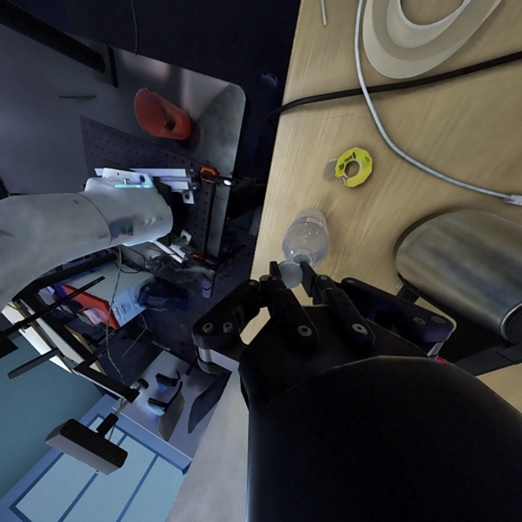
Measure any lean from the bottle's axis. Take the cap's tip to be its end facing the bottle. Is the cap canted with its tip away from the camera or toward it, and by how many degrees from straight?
Tip away from the camera, 19°
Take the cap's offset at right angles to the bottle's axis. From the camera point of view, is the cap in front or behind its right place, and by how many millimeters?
Behind, 9 mm
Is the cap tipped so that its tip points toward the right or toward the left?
Its tip points toward the left.
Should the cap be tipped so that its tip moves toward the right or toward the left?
Its tip should move toward the right.
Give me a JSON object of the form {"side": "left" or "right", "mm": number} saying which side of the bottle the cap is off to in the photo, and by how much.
{"side": "left", "mm": 11}
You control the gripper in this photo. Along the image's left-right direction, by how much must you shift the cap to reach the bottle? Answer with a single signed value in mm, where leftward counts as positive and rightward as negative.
-11 mm
